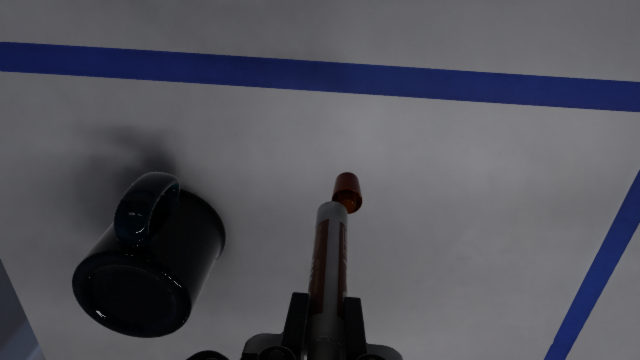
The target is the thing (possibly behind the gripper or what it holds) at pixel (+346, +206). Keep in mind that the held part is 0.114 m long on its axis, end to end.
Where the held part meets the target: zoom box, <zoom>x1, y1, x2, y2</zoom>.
<zoom>290, 160, 390, 260</zoom>
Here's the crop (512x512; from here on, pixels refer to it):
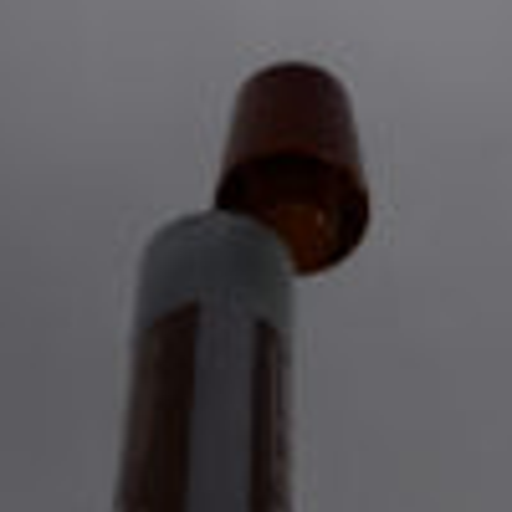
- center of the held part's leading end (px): (216, 276)
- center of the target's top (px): (291, 237)
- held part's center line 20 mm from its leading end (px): (210, 384)
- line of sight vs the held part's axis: 34°
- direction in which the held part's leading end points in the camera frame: [0.06, -0.49, 0.87]
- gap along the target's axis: 5.4 mm
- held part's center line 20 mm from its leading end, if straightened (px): (211, 386)
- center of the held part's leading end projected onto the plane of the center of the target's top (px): (217, 249)
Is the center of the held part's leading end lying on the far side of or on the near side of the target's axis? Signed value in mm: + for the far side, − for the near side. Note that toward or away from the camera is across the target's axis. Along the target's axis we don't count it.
1.8
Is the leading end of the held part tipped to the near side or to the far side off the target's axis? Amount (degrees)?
1° to the far side
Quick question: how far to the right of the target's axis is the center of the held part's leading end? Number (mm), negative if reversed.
-8.3
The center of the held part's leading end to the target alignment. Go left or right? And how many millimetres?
8.3 mm right
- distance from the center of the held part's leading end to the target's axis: 8.5 mm
